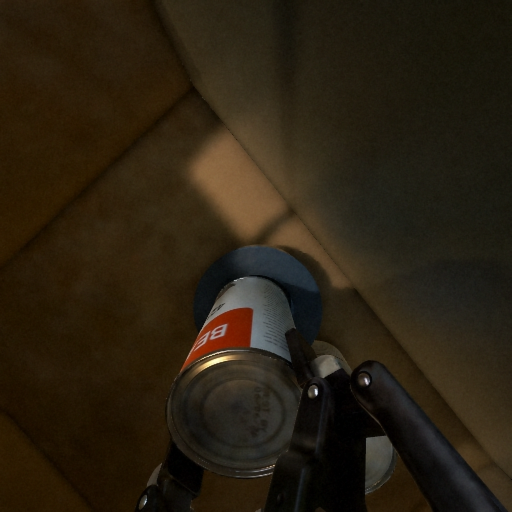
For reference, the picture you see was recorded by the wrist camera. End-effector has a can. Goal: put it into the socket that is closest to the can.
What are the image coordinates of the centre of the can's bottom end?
(251, 312)
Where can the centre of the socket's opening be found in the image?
(256, 311)
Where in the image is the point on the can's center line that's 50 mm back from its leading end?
(249, 342)
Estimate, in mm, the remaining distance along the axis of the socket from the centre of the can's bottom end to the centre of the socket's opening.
Can't tell exactly from this far: about 0 to 18 mm. A closer look would help.
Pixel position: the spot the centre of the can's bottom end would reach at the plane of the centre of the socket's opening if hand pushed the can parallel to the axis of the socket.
(252, 309)
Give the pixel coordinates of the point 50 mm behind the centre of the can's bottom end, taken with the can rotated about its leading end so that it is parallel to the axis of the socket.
(246, 335)
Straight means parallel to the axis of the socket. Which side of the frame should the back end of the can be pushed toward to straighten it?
Left
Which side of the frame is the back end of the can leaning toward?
Right
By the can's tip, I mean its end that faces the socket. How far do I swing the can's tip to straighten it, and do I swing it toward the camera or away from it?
6°, away from the camera
